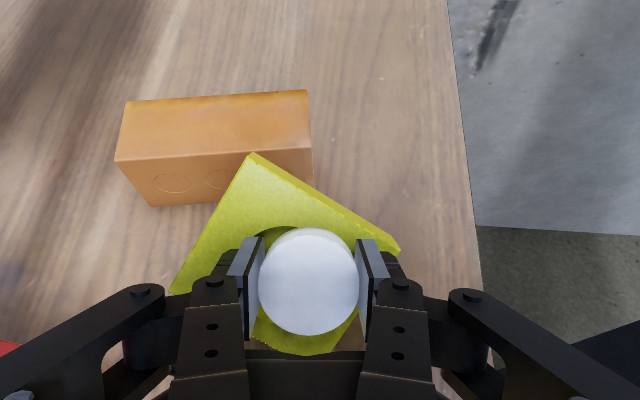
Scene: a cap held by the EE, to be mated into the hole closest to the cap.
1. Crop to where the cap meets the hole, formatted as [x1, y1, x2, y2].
[190, 100, 470, 380]
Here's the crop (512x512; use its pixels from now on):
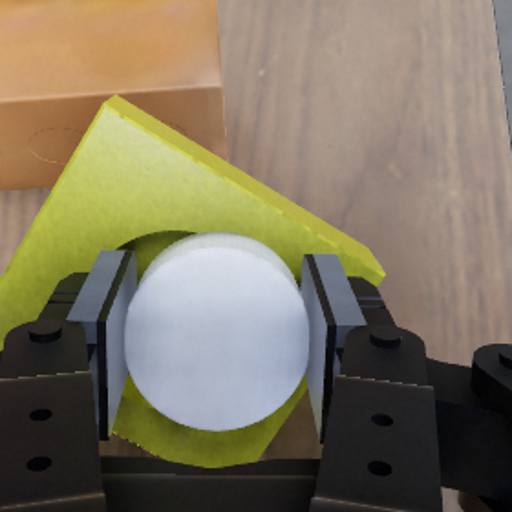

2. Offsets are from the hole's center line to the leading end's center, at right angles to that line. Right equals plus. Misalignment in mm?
9 mm

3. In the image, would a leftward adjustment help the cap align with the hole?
Yes

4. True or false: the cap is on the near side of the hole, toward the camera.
True

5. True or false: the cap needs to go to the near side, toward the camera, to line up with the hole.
False

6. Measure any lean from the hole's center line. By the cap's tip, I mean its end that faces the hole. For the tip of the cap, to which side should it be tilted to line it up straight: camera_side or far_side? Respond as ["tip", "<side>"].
["tip", "camera_side"]

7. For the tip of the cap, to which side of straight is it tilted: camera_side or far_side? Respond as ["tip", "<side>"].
["tip", "far_side"]

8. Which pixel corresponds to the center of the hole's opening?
(175, 322)

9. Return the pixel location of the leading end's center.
(218, 314)

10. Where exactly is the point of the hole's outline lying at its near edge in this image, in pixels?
(180, 230)

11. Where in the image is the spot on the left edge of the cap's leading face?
(133, 309)

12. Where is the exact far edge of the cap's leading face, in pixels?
(212, 395)

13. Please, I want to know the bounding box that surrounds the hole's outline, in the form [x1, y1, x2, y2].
[78, 230, 270, 410]

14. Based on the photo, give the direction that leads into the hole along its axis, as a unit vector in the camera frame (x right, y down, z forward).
[-0.03, -0.21, 0.98]

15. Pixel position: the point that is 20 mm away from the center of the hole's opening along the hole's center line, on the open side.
(170, 362)

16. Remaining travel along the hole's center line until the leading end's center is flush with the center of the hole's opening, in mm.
4 mm

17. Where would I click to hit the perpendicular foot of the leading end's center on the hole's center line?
(174, 330)
